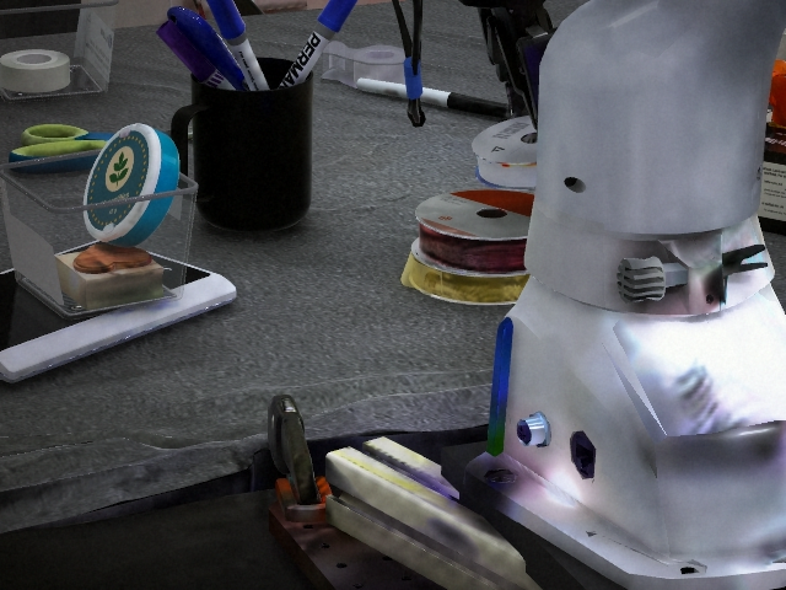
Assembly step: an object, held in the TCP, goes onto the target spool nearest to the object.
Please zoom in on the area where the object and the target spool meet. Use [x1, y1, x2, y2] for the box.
[390, 30, 760, 400]
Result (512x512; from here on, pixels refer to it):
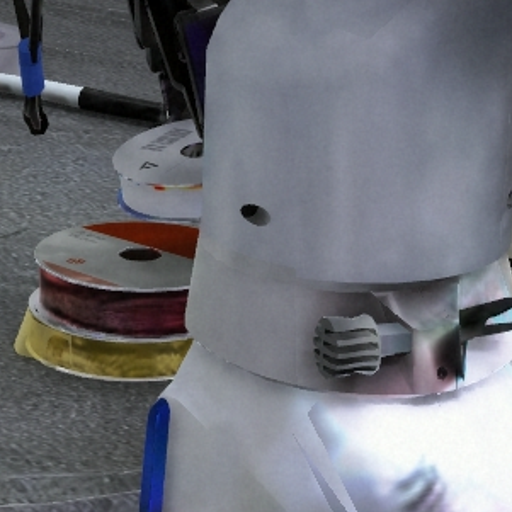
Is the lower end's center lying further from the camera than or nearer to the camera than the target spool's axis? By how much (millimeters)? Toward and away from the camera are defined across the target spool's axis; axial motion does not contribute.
Unclear from this view: probably between 7.0 mm nearer and 4.0 mm further. I'd look again from closer, or from another side.
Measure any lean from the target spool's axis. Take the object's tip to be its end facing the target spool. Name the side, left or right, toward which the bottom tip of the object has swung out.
right
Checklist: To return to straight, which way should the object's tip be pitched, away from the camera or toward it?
The tip should be pitched 4.0° toward the camera.
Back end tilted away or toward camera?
toward
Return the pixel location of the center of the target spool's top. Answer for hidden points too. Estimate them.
(140, 253)
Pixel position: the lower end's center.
(205, 188)
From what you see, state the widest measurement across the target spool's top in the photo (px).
213 px
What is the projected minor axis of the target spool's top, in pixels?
68 px
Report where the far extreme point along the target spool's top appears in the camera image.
(142, 219)
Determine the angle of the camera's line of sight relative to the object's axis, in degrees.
68.3°
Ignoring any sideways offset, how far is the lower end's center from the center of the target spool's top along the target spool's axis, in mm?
33.7 mm
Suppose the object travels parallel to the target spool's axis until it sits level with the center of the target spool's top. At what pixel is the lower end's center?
(204, 257)
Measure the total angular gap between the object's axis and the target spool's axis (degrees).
9.6°
